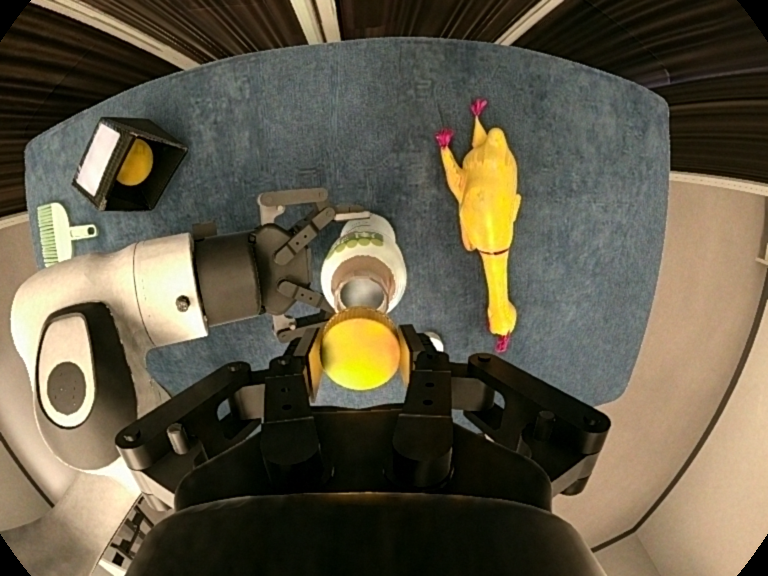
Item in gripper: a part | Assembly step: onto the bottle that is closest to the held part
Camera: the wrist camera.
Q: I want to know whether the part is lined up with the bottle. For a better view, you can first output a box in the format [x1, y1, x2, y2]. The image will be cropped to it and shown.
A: [270, 220, 440, 390]
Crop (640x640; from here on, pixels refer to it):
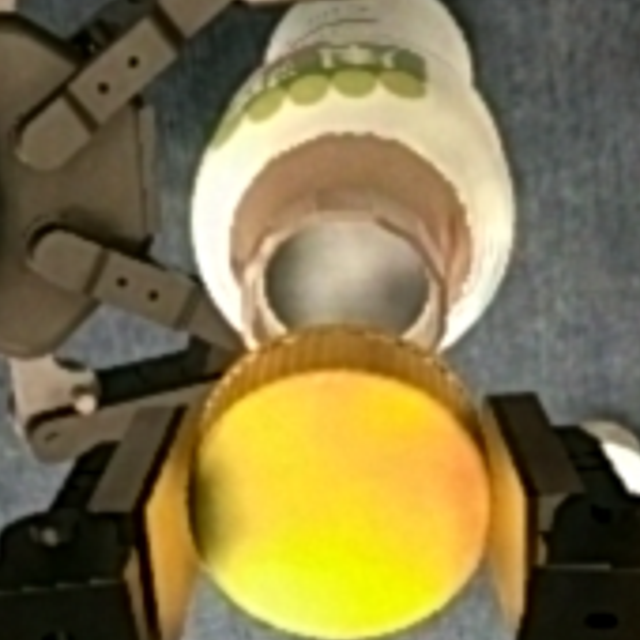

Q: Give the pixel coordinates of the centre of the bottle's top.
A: (344, 311)

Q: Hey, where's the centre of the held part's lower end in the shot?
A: (340, 456)

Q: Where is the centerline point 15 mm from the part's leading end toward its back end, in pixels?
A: (339, 508)

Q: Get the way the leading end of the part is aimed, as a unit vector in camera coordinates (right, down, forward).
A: [-0.06, -0.27, 0.96]

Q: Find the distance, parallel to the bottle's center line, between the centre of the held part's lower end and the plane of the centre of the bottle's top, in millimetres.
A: 32.0 mm

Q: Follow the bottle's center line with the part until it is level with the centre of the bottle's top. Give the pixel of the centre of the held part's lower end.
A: (343, 361)

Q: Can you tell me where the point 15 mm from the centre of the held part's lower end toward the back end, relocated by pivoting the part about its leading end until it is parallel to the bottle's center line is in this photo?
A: (338, 514)

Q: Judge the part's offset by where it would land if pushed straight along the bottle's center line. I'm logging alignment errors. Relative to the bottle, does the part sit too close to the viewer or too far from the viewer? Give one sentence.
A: It sits too far from the viewer.

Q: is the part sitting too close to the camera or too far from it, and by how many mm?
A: too far from the camera, 8.7 mm

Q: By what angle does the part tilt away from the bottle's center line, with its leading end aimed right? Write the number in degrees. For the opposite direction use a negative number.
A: 0
